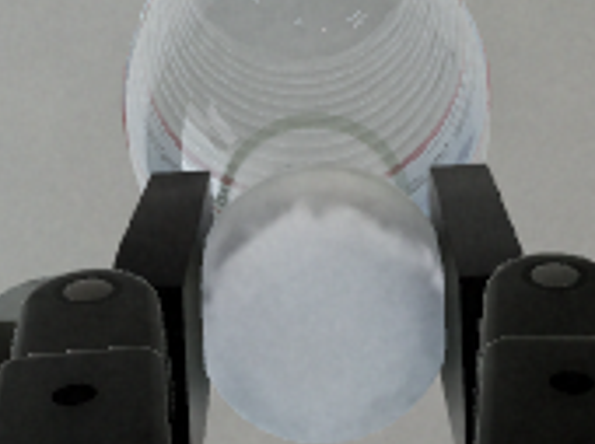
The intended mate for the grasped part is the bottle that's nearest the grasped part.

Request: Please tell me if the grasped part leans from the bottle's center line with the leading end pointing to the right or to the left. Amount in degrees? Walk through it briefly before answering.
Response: Leading end at x=321, y=283
10 mm back along its center line: x=323, y=319
If it were straight, that would be at x=324, y=325
The difference has a component of 0.9 px to the left
At about 9.38 px/mm, that's 0.9 / 9.38 = 0.1 mm
Its rear end leans asin(0.1 / 10) = 1° that way, so its leading end points to the right
So: right, 1°
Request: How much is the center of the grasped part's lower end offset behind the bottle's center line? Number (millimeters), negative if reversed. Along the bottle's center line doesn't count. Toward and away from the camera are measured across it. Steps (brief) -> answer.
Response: Leading end at x=321, y=283, bottle at x=315, y=239
Gap along the axis ≈ 26.5 mm
Pushed straight on, it lands at x=315, y=191
Its miss has a component of 47.7 px toward the viewer
Scale that way ≈ 7.13 px/mm
Offset = 47.7 / 7.13 = 6.7 mm
So: -6.7
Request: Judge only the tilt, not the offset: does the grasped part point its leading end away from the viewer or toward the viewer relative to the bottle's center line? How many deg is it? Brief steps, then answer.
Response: Leading end at x=321, y=283
10 mm back along its center line: x=323, y=319
If it were straight, that would be at x=324, y=325
The difference has a component of 5.9 px toward the viewer
At about 8.76 px/mm, that's 5.9 / 8.76 = 0.7 mm
Its rear end leans asin(0.7 / 10) = 4° that way, so its leading end points away from the viewer
So: away, 4°
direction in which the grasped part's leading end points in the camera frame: [-0.03, -0.09, 1.00]
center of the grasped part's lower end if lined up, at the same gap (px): x=321, y=338
